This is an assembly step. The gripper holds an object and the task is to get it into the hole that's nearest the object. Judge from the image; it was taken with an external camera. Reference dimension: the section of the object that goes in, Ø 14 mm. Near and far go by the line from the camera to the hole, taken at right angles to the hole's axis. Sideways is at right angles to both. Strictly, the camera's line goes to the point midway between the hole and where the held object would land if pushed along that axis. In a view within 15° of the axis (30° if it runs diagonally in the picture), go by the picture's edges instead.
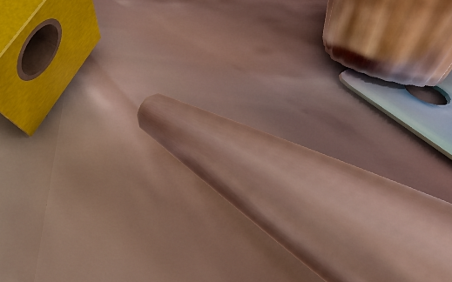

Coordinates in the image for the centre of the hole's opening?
(40, 50)

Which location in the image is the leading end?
(140, 105)

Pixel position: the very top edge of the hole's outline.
(54, 25)

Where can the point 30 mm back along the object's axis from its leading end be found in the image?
(326, 213)

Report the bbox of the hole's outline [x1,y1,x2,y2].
[21, 24, 58, 75]

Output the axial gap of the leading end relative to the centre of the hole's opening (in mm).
28.9 mm

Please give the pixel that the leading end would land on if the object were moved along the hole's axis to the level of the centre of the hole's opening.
(39, 47)

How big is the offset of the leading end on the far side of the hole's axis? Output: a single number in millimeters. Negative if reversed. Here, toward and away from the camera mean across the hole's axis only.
-1.6

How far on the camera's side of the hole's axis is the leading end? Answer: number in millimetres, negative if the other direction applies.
1.6
